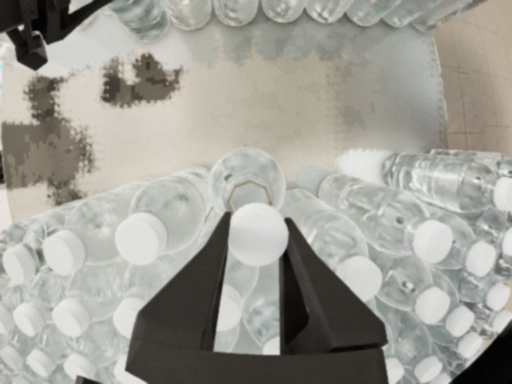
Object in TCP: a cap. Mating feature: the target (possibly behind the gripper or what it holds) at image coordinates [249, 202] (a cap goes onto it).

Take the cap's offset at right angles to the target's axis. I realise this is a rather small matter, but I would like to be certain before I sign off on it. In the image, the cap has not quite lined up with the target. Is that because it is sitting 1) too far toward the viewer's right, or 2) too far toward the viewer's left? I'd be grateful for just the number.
1
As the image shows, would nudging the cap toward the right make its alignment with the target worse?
Yes
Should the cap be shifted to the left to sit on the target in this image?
Yes
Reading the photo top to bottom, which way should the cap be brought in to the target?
Toward the top
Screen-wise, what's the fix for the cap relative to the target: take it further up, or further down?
Take it further up on the screen.
